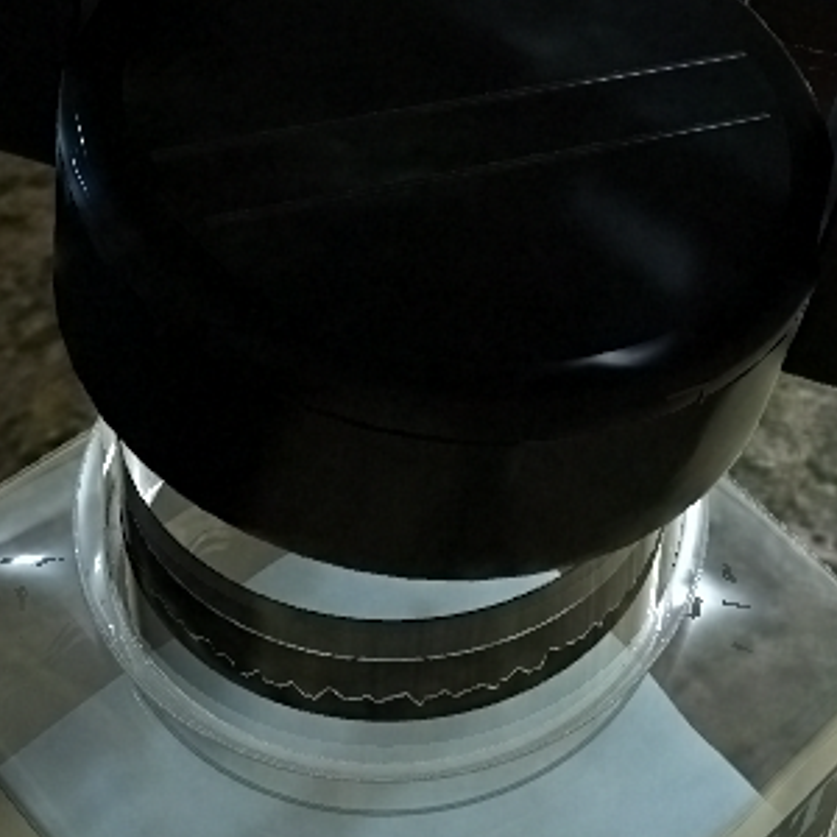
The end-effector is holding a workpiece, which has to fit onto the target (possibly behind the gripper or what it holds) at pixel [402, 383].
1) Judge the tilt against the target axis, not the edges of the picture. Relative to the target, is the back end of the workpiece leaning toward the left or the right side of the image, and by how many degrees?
Toward the right side, 7.1 degrees

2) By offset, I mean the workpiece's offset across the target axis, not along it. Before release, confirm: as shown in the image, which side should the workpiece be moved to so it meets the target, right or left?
Left

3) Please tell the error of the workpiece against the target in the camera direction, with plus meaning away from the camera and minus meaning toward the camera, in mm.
-4 mm

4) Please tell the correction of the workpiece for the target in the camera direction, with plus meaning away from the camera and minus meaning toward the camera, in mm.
+4 mm

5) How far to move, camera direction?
4 mm away from the camera.
